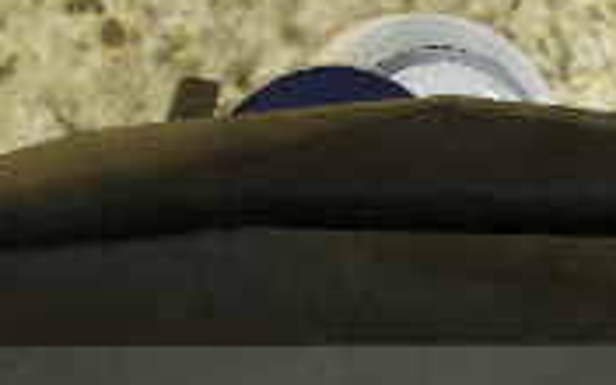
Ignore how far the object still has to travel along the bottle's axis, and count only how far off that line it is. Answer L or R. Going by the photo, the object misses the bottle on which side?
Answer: L
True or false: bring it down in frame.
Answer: False
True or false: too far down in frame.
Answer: True
